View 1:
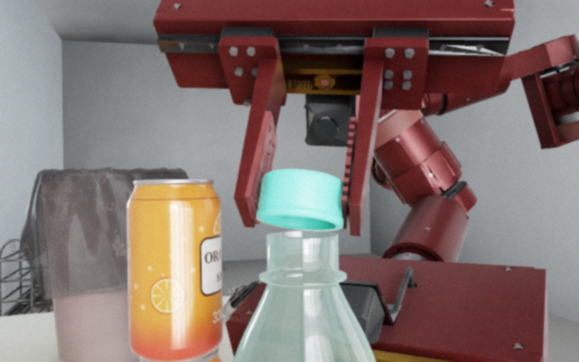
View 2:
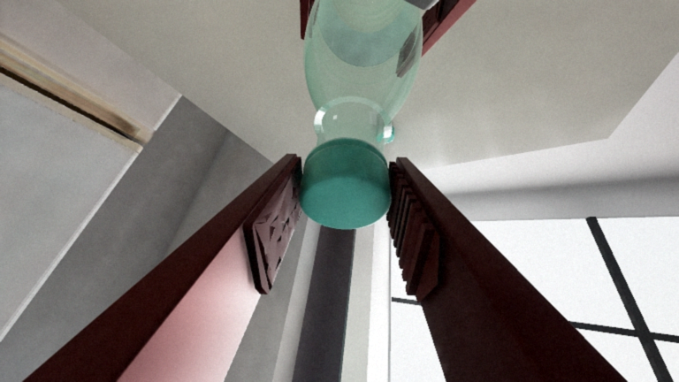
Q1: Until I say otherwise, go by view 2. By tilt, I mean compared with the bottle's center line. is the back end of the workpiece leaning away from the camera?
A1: no
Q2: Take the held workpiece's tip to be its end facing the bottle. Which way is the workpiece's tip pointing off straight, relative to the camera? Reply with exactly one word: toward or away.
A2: away
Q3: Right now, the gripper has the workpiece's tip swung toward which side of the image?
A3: Left
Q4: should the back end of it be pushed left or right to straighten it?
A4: left
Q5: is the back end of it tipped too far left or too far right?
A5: right
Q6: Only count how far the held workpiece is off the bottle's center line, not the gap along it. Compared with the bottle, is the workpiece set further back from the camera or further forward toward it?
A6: Further back
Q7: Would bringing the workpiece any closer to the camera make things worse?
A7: No
